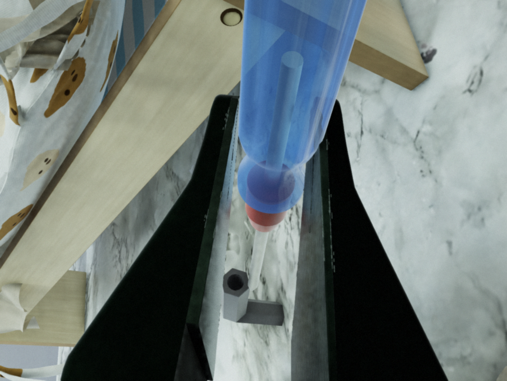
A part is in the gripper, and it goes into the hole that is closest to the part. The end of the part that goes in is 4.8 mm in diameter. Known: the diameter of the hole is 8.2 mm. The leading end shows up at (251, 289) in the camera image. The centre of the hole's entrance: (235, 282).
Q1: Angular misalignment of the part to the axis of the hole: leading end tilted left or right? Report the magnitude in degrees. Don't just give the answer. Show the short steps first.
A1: Leading end at (251, 289)
50 mm back along its center line: (258, 252)
If it were straight, that would be at (258, 252)
The difference has a component of 0.2 px left
At about 2.52 px/mm, that's 0.2 / 2.52 = 0.1 mm
Its rear end leans asin(0.1 / 50) = 0° that way
So: 0°
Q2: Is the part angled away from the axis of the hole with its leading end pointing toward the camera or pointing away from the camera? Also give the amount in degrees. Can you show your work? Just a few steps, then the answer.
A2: If it were straight, the part would be seen about 17° from end-on
It's seen about 17° from end-on
Its rear end leans 17 - 17 = 0°
So: 0°
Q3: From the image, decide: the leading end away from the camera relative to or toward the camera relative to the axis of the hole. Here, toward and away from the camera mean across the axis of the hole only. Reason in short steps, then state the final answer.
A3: Leading end at (251, 289), hole at (235, 282)
Gap along the axis ≈ 2.2 mm
Pushed straight in, it lands at (251, 290)
Its miss has a component of 6.5 px toward the camera
Scale that way ≈ 2.0 px/mm
Offset = 6.5 / 2.0 = 3.2 mm
So: toward
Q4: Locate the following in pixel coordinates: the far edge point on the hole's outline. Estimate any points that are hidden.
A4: (236, 274)
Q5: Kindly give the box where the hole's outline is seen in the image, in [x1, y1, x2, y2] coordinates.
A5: [227, 274, 243, 290]
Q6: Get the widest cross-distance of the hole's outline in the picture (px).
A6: 17 px
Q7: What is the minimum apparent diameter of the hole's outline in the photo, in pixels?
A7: 16 px
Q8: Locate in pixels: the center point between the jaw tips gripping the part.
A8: (278, 132)
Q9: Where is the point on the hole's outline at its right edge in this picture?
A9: (243, 283)
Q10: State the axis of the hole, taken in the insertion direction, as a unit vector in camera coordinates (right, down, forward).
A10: [-0.06, 0.46, 0.88]
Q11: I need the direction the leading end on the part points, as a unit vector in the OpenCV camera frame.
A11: [-0.05, 0.46, 0.89]
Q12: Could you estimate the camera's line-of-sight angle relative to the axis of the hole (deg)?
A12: 18°
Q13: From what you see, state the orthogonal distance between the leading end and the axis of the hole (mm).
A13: 9.0 mm
